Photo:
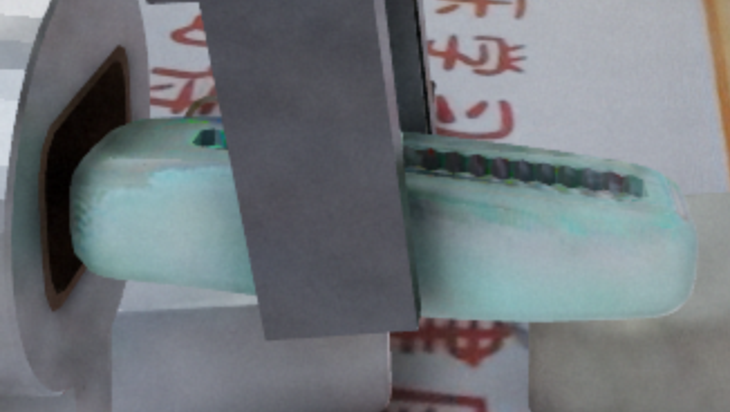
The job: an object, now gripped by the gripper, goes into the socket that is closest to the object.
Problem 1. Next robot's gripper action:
Swing the object's back end 5.1° to the near side, pivoting on its leading end. Twist it 8.5° counterclockwise, as seen from its back end. Shift the object 2.0 mm toward the top of the picture and 5.7 mm to the far side. Then slide it straight in.
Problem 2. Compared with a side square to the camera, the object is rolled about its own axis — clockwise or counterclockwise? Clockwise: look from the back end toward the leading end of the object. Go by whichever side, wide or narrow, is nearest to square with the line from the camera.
Counterclockwise
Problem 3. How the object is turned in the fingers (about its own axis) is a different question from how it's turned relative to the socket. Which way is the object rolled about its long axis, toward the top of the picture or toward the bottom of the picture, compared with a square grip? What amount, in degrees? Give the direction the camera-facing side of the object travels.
11.8° up
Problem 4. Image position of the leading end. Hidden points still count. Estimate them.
(81, 190)
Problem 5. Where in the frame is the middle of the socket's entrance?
(89, 172)
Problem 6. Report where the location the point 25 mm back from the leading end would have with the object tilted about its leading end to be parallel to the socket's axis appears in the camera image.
(307, 208)
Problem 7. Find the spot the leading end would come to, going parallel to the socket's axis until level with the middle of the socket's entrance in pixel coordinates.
(72, 189)
